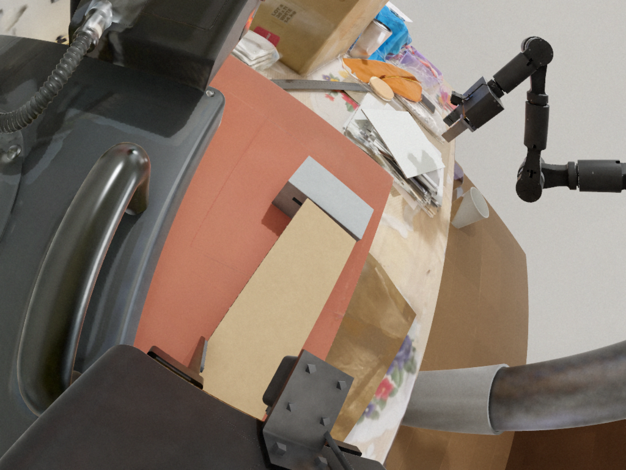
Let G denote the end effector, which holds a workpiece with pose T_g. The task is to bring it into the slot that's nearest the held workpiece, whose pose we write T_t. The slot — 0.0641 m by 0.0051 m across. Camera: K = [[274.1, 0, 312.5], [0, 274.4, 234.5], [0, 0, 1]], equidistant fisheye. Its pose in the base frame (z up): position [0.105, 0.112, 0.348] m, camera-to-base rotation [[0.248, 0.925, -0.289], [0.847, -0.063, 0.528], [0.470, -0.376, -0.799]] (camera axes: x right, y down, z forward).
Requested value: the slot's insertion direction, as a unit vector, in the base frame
[-0.71, 0.70, 0.00]
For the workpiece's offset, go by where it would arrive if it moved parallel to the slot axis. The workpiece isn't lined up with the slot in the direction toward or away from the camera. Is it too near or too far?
Too near
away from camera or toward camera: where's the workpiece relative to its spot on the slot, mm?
toward camera, 20.8 mm
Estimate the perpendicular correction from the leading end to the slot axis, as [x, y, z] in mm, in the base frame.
[-5.8, -5.8, -23.2]
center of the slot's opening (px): (317, 217)
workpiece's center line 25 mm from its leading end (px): (320, 239)
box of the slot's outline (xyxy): [291, 196, 343, 237]
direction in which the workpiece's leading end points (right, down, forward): [0.44, -0.70, 0.56]
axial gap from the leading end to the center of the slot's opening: 10.9 mm
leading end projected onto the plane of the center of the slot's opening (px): (336, 212)
